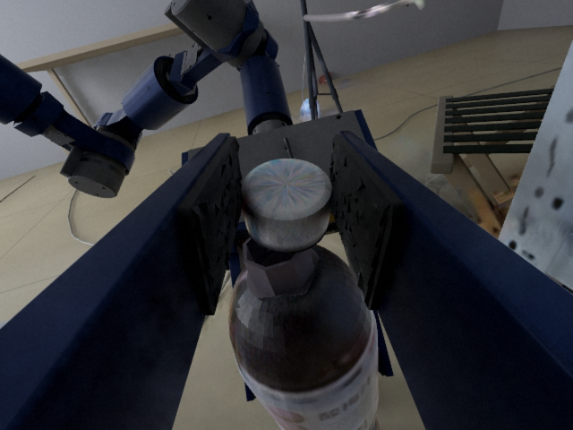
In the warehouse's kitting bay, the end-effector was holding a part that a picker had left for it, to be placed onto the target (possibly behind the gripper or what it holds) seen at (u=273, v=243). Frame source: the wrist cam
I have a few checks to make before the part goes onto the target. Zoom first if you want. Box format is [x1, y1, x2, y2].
[200, 180, 350, 330]
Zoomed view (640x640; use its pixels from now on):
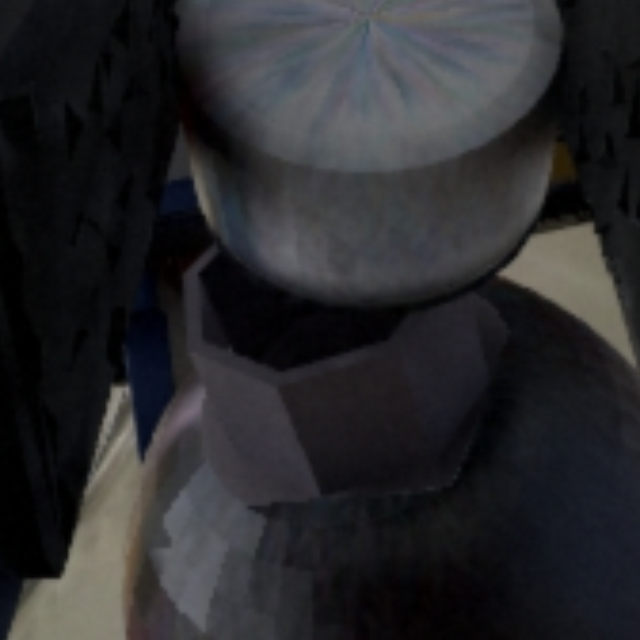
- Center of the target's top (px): (315, 269)
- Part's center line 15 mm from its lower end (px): (367, 48)
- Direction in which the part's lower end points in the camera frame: [0.03, 0.66, 0.75]
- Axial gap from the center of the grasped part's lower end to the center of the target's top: 5.1 mm
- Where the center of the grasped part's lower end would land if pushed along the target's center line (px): (383, 210)
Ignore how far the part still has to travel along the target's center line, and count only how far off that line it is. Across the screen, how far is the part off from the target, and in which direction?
7.6 mm to the right
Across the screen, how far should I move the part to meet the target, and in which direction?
7.6 mm to the left
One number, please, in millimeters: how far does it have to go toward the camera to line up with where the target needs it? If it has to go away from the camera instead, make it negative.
+5.3 mm
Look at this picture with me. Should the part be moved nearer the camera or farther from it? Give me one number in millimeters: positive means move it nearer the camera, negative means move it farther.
+5.3 mm
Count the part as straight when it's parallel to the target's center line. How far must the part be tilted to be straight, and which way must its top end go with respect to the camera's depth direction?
15 degrees, top end away from the camera
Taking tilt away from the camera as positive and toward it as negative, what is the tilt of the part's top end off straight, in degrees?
-15°
